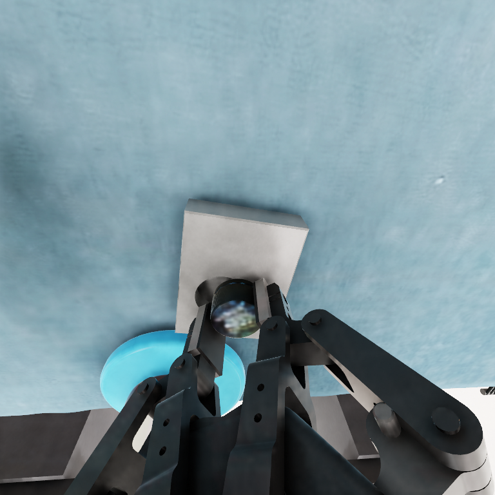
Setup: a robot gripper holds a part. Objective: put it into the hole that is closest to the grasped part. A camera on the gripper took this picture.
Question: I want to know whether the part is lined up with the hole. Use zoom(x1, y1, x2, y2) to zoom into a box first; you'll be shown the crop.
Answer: zoom(180, 250, 310, 380)
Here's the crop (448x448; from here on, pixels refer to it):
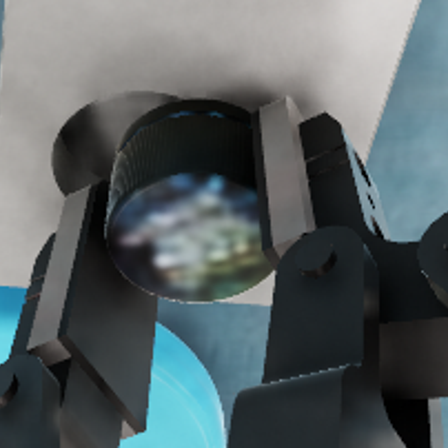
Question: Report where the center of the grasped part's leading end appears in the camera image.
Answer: (198, 165)
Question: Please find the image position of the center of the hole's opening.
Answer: (144, 165)
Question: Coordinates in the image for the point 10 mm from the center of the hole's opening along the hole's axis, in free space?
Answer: (143, 204)
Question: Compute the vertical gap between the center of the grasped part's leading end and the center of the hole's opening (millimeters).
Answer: 0.5
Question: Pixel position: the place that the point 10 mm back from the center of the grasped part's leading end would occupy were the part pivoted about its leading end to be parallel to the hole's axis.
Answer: (201, 204)
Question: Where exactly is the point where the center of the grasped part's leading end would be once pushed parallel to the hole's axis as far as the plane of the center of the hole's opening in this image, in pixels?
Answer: (198, 163)
